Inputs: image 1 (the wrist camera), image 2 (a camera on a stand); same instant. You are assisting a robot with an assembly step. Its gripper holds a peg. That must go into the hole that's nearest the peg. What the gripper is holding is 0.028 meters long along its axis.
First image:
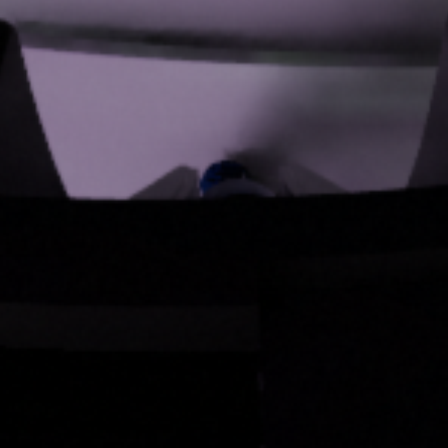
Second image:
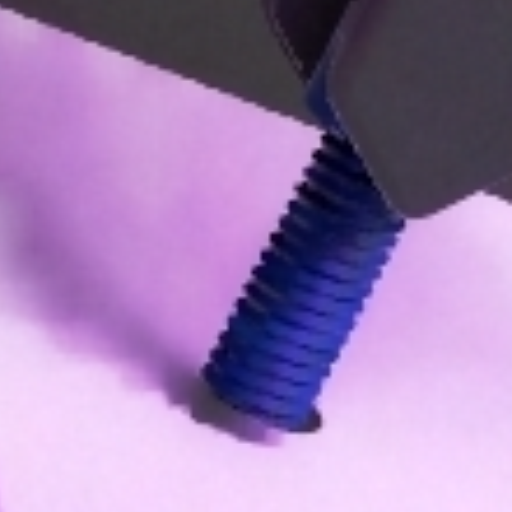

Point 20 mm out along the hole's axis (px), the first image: (267, 239)
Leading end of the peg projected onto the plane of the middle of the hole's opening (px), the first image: (225, 180)
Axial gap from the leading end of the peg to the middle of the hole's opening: 1.9 mm
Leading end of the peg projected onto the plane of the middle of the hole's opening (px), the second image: (238, 422)

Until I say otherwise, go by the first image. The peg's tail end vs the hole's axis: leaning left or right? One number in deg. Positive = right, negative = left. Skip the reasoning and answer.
3

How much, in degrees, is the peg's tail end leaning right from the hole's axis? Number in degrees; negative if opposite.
3
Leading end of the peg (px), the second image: (252, 398)
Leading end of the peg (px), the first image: (225, 183)
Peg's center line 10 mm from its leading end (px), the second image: (318, 269)
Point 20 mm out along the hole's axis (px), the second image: (397, 156)

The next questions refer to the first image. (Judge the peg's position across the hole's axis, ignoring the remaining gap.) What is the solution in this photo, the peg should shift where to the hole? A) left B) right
B

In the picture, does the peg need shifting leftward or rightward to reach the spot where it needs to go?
It needs shifting rightward.

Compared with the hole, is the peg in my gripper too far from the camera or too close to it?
It's too close to the camera.
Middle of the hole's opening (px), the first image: (259, 201)
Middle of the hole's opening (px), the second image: (264, 396)
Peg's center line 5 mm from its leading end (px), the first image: (228, 191)
